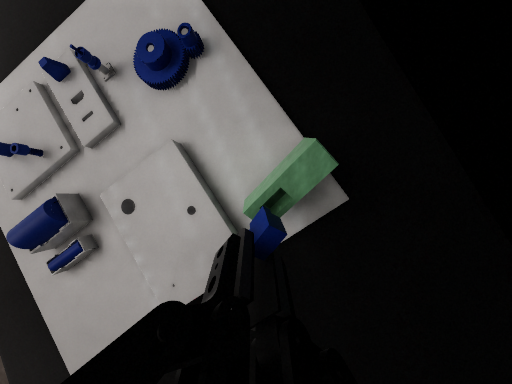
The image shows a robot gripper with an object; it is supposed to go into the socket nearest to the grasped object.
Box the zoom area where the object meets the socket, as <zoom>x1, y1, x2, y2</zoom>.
<zoom>200, 160, 310, 270</zoom>
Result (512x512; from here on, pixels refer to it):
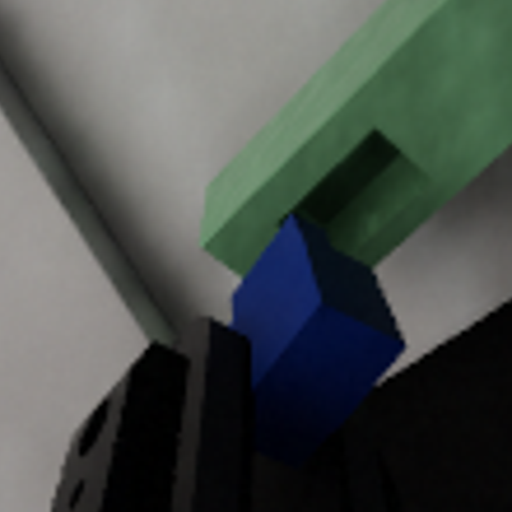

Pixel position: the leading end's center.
(282, 267)

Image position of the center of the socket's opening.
(353, 202)

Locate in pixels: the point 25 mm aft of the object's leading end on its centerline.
(309, 384)

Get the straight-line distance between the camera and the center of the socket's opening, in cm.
11.2 cm

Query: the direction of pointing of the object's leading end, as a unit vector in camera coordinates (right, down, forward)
[-0.09, -0.38, 0.92]

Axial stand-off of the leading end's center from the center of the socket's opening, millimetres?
9.8 mm

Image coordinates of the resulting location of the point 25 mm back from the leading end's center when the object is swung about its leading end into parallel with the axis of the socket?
(293, 380)

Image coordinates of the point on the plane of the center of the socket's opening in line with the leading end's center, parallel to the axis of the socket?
(279, 235)

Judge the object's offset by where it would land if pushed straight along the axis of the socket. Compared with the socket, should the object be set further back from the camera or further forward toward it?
Further forward

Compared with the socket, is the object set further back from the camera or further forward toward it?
Further back

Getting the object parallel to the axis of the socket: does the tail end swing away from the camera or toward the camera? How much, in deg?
toward, 2 deg

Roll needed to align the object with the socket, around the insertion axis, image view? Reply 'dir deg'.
cw 9

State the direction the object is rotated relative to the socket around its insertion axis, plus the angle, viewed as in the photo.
counterclockwise, 9°

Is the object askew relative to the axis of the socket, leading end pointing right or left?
left

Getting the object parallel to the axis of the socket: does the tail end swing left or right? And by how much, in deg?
left, 4 deg

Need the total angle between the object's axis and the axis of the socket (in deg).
5 deg
